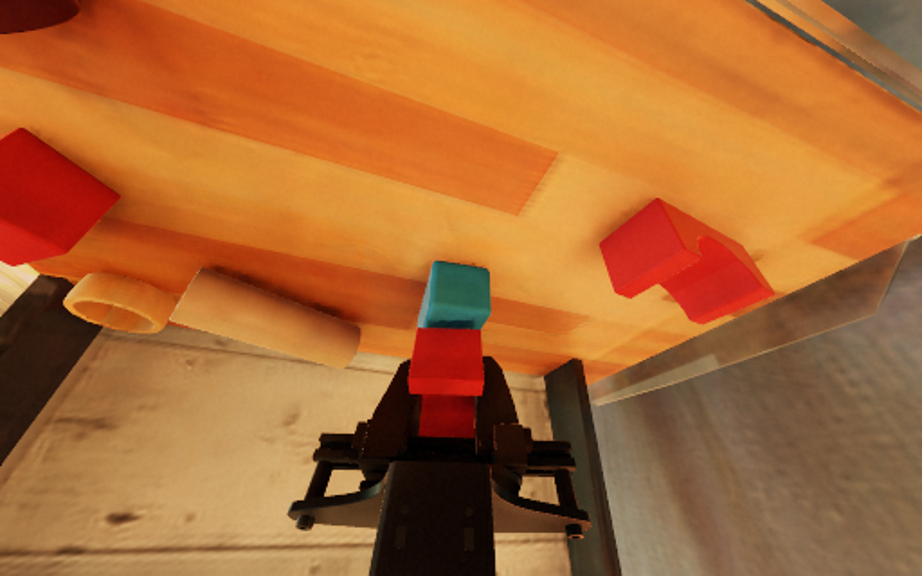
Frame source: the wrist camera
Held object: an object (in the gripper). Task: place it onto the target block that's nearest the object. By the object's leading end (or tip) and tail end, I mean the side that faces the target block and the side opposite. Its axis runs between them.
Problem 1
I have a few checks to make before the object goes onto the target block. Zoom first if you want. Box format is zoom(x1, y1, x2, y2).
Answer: zoom(320, 260, 540, 480)
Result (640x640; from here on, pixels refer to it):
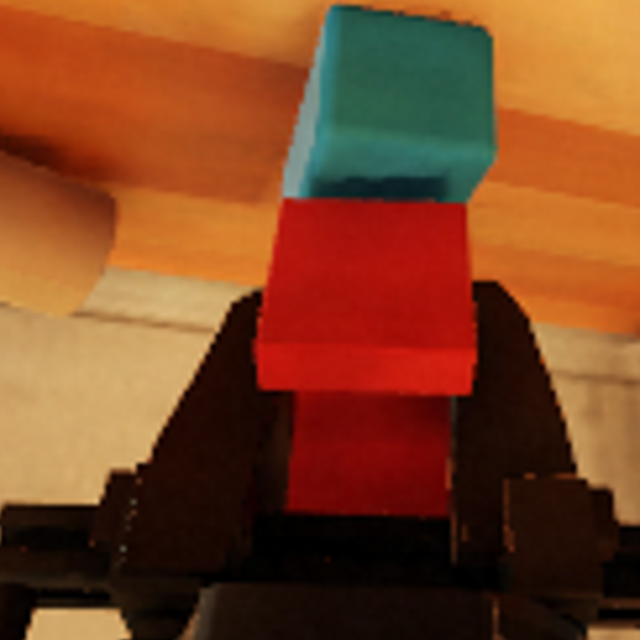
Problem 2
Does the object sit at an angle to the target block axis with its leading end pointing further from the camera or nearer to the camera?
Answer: Further
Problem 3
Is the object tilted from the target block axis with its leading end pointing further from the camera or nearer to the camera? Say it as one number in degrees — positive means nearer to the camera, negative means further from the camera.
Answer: -18
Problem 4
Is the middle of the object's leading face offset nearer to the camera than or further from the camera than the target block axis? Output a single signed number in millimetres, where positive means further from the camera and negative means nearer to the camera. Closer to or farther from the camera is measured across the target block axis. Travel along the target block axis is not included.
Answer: +6.0
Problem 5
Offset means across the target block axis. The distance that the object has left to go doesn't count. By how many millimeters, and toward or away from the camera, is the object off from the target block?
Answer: 6.0 mm away from the camera.
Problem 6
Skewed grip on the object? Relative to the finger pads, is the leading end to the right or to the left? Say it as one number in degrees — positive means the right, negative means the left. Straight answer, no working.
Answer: 0
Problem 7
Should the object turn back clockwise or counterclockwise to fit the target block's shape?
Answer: clockwise
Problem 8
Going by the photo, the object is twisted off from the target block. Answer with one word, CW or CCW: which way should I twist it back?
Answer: CW
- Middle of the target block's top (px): (372, 231)
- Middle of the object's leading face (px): (373, 319)
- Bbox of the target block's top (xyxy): [272, 139, 500, 298]
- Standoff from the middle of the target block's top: 14.3 mm
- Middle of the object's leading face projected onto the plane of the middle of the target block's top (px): (376, 245)
